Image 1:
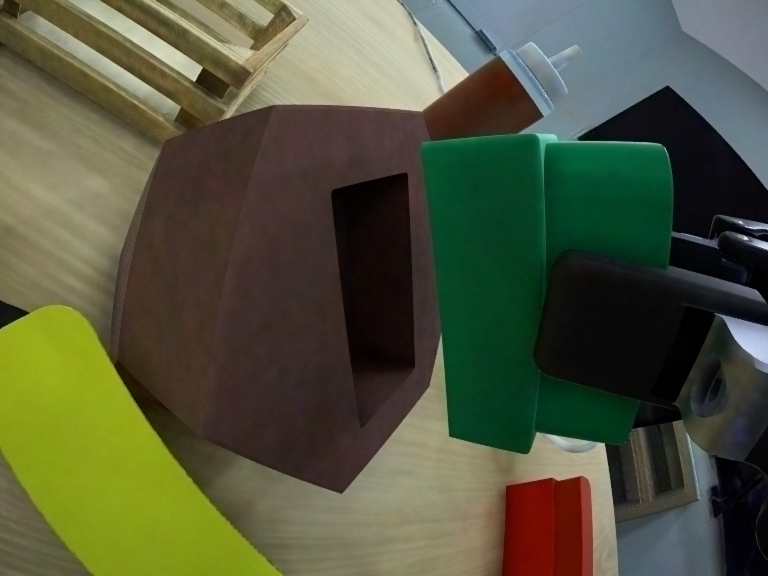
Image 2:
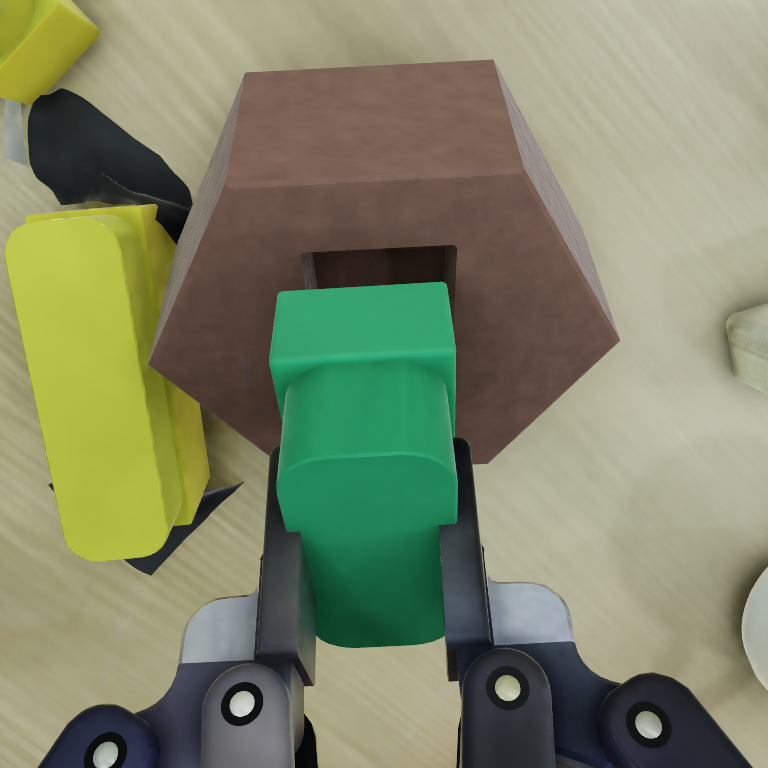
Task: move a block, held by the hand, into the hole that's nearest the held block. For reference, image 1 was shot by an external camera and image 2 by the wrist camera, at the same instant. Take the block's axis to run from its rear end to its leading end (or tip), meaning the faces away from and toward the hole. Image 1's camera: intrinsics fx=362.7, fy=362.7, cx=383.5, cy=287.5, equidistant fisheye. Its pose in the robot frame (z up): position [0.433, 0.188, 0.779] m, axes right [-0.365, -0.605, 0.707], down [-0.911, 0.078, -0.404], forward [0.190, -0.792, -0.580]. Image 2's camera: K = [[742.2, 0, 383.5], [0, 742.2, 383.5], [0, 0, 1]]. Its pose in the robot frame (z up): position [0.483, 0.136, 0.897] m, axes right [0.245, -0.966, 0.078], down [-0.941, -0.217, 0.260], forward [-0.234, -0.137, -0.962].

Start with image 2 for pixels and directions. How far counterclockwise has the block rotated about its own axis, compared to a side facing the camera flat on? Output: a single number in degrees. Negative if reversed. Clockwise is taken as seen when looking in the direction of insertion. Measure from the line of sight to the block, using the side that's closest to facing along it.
3.1
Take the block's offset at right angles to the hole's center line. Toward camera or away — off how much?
10 mm toward the camera.
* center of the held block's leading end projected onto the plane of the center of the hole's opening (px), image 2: (370, 326)
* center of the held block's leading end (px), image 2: (373, 406)
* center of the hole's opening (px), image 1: (383, 303)
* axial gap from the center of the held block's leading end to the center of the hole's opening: 24 mm
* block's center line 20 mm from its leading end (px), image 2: (374, 481)
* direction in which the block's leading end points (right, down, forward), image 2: [-0.02, -0.70, 0.72]
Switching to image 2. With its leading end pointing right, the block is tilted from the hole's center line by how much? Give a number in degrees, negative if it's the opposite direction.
0.6
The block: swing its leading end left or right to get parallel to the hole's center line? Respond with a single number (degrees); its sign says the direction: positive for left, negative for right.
0.6
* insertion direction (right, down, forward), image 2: [-0.04, -0.76, 0.65]
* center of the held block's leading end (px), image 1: (468, 286)
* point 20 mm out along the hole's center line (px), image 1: (454, 317)
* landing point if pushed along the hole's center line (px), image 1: (375, 271)
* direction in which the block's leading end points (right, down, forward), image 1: [-0.84, -0.08, 0.54]
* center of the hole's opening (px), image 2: (383, 354)
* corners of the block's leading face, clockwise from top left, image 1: (419, 142), (477, 138), (491, 365), (449, 438)
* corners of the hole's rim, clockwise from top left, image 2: (299, 252), (457, 244), (448, 431), (328, 437)
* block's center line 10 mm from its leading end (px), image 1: (512, 290)
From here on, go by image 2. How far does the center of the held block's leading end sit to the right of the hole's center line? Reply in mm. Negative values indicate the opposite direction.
-3
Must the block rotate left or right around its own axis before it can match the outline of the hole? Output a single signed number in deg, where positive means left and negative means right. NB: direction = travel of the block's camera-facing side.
-1.0
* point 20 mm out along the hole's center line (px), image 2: (387, 419)
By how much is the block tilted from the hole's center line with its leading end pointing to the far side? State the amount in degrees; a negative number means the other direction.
5.0
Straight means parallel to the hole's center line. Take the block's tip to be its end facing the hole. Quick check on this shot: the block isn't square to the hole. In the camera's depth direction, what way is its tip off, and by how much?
Away from the camera, 5.0°
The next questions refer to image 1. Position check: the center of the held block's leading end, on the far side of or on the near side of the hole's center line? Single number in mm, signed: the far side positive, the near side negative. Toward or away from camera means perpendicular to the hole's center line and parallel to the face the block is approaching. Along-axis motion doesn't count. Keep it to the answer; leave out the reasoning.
-7
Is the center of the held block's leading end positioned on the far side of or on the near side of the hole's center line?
near side
